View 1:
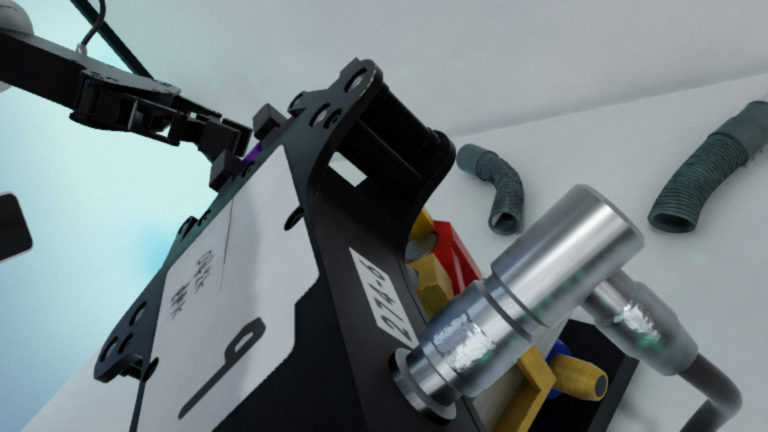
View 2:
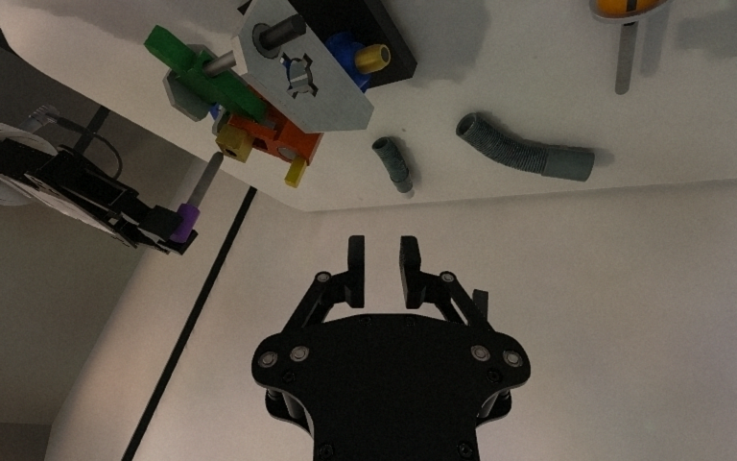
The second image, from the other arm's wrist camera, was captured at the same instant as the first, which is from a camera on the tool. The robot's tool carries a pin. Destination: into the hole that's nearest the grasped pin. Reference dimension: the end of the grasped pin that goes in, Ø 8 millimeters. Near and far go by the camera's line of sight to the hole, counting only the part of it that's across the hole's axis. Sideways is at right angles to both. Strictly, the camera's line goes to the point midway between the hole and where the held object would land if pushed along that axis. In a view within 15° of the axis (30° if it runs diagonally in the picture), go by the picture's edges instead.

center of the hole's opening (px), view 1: (407, 279)
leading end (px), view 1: (415, 285)
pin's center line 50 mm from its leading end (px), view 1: (313, 198)
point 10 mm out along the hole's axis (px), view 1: (395, 261)
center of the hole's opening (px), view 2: (230, 152)
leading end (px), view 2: (220, 153)
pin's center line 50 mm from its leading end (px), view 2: (191, 206)
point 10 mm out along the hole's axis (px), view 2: (224, 163)
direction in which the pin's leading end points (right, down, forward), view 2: [0.18, -0.85, 0.49]
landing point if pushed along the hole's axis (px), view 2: (221, 151)
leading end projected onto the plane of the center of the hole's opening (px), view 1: (417, 289)

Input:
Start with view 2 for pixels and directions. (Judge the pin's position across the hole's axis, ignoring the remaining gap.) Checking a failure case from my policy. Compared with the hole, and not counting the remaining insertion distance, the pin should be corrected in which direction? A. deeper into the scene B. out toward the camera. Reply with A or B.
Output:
B

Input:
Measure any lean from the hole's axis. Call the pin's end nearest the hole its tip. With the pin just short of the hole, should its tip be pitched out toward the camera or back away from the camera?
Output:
Out toward the camera

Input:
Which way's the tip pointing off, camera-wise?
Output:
Away from the camera.
